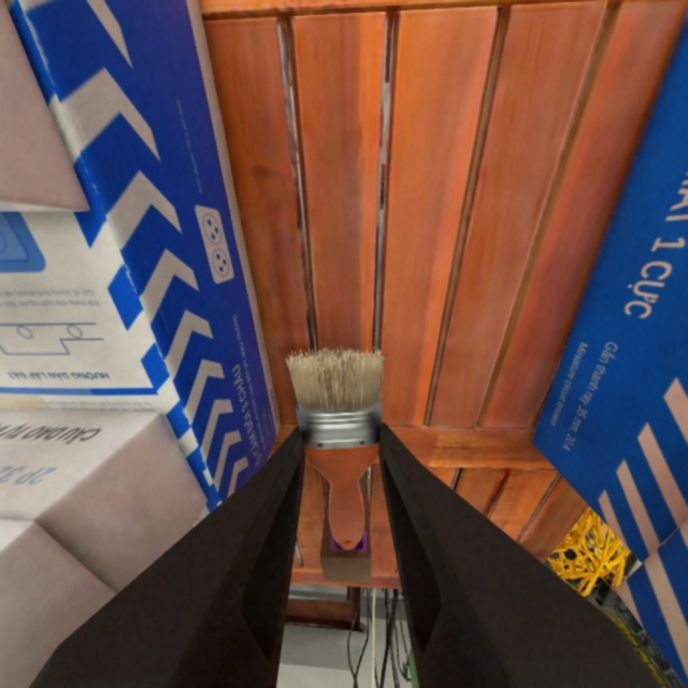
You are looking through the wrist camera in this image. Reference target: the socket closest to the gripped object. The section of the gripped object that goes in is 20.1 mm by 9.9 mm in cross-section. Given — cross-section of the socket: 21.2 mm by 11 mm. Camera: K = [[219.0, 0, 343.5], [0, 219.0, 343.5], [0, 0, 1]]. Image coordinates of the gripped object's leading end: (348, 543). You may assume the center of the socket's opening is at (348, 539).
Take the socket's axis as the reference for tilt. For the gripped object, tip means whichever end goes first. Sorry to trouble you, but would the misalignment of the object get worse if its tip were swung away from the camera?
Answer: Yes
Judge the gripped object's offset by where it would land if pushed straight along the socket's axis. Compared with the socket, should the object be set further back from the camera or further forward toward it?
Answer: Further back
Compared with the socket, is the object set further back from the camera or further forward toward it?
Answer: Further forward
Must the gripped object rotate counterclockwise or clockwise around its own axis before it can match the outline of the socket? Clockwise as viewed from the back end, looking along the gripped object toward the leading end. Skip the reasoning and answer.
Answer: Clockwise
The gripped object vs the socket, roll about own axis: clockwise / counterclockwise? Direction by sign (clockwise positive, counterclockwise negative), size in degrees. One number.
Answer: -4
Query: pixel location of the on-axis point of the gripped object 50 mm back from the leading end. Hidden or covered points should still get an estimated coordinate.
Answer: (346, 508)
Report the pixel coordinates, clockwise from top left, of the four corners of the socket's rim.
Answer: (334, 530), (362, 531), (363, 549), (333, 548)
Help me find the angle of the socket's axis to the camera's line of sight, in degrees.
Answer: 23°
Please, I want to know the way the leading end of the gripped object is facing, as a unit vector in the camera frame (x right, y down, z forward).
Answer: [0.04, 0.87, 0.49]
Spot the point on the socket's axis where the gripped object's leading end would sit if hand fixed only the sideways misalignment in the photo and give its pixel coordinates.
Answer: (348, 538)
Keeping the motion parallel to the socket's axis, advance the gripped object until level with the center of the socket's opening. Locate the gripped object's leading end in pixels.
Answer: (348, 544)
